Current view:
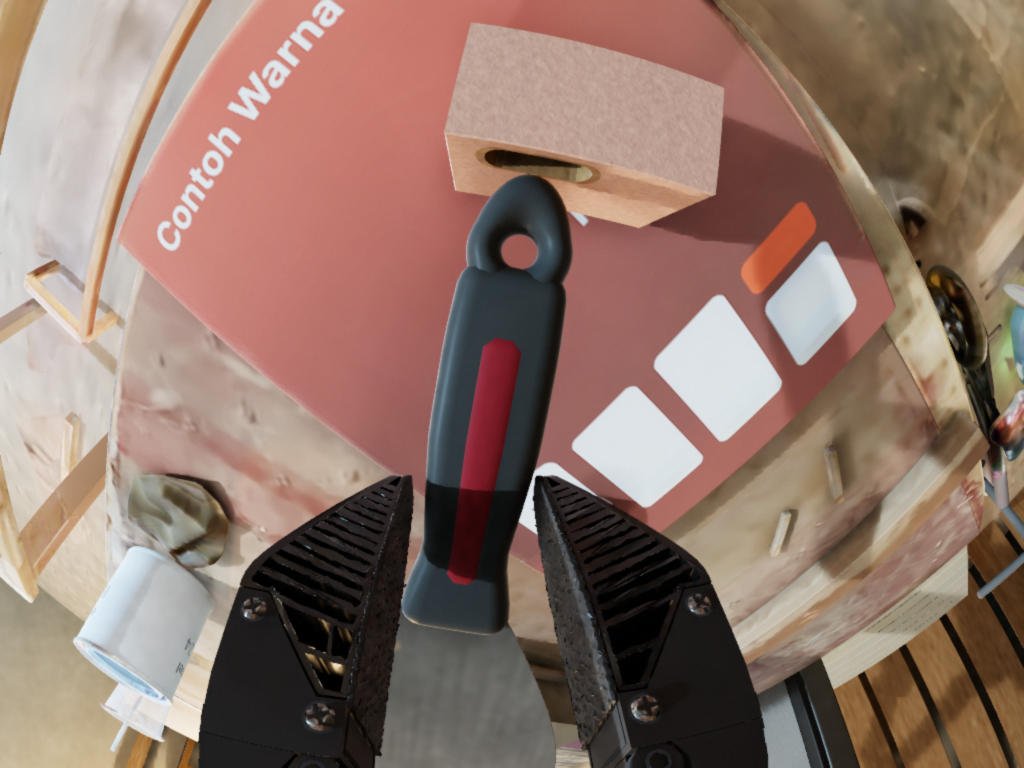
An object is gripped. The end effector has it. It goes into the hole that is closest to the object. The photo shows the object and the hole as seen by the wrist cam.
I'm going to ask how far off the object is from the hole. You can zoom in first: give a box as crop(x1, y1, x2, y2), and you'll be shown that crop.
crop(350, 60, 770, 480)
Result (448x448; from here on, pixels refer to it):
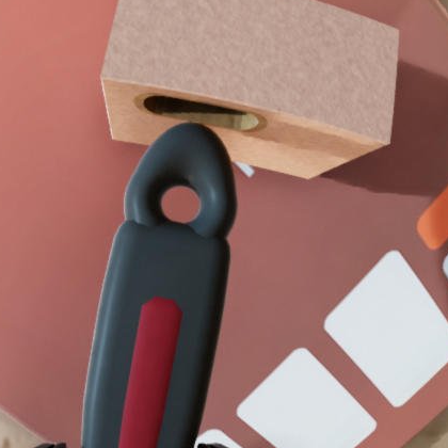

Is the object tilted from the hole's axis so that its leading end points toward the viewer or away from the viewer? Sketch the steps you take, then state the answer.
If it were straight, the object would be seen about 73° from end-on
It's seen about 71° from end-on
Its back end leans 73 - 71 = 2° toward the viewer, so its leading end points away from the viewer
Answer: Away

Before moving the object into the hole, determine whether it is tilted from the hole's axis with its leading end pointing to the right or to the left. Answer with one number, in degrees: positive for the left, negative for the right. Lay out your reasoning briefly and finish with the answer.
Leading end at [196, 123]
50 mm back along its center line: [159, 325]
If it were straight, that would be at [160, 325]
The difference has a component of 1.4 px to the left
At about 4.2 px/mm, that's 1.4 / 4.2 = 0.3 mm
Its back end leans asin(0.3 / 50) = 0° that way
Answer: 0

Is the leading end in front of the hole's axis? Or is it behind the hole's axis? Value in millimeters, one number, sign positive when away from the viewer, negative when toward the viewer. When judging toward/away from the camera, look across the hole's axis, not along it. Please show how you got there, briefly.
Leading end at [196, 123], hole at [200, 113]
Gap along the axis ≈ 2.3 mm
Pushed straight in, it lands at [197, 114]
Its miss has a component of 2.3 px away from the viewer
Scale that way ≈ 1.25 px/mm
Offset = 2.3 / 1.25 = 1.8 mm
Answer: 1.8

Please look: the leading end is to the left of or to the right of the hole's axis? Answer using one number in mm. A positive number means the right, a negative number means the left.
-0.6
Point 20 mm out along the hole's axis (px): [186, 192]
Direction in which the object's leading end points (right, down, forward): [0.18, -0.98, -0.11]
